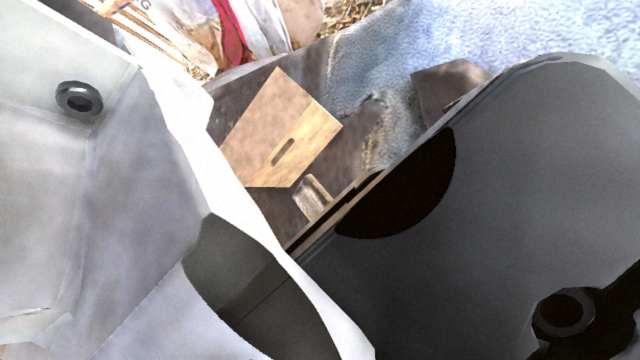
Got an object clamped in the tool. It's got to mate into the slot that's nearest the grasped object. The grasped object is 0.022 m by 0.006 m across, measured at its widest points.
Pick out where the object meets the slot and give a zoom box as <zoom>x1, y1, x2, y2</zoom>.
<zoom>230, 110, 350, 230</zoom>
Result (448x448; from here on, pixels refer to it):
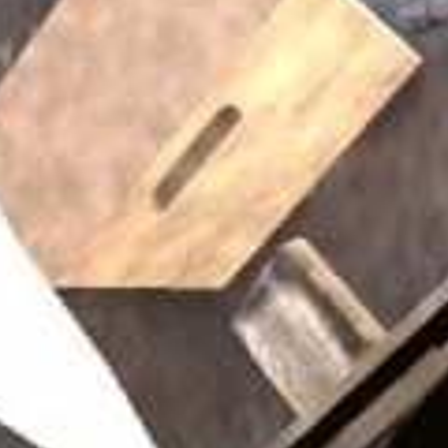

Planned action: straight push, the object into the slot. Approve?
No. Turn the object 23° clockwise, as seen from its tail end. Move the object 4.4 mm right and 8.0 mm closer to the camera. Then push it straight in.

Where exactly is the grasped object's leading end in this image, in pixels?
[264, 284]

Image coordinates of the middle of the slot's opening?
[191, 160]

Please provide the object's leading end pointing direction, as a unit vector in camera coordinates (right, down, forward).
[-0.62, -0.71, 0.32]

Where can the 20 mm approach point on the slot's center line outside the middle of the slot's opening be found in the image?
[267, 246]

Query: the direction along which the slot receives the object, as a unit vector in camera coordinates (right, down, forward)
[-0.64, -0.70, 0.31]

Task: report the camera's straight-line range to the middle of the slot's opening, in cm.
13.2 cm

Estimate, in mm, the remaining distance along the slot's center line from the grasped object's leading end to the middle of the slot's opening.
21.5 mm

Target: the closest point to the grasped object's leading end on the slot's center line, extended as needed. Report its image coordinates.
[273, 252]

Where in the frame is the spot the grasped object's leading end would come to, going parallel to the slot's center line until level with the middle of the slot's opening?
[187, 196]
